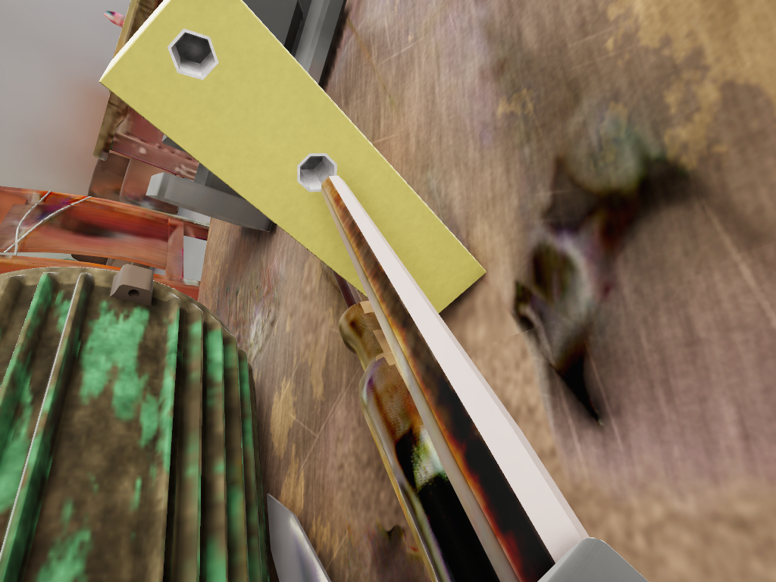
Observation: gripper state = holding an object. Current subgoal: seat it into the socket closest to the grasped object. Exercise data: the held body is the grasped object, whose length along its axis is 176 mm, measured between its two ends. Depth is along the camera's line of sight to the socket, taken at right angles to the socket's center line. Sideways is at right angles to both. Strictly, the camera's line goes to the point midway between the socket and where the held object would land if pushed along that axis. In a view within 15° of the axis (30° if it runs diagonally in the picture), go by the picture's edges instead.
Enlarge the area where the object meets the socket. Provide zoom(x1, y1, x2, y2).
zoom(250, 90, 430, 270)
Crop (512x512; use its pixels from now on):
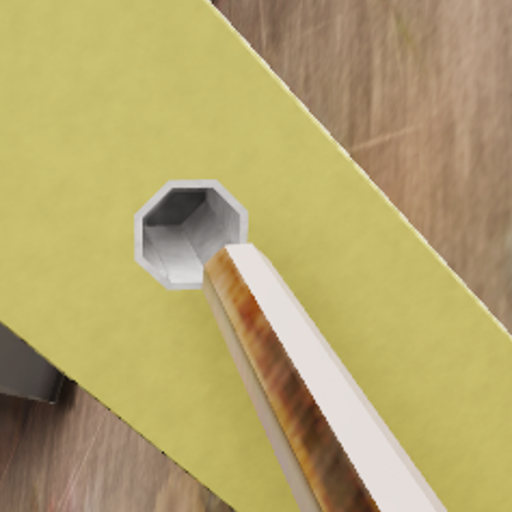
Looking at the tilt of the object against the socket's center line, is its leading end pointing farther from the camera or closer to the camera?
closer
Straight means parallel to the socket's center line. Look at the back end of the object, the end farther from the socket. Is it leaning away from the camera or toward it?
Away
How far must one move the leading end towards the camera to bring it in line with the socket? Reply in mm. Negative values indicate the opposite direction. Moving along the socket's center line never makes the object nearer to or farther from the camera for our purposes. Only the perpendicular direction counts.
-2.9
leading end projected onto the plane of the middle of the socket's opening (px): x=192, y=200
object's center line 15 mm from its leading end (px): x=298, y=384
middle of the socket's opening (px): x=191, y=235
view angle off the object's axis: 39 degrees
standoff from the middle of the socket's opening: 17.2 mm
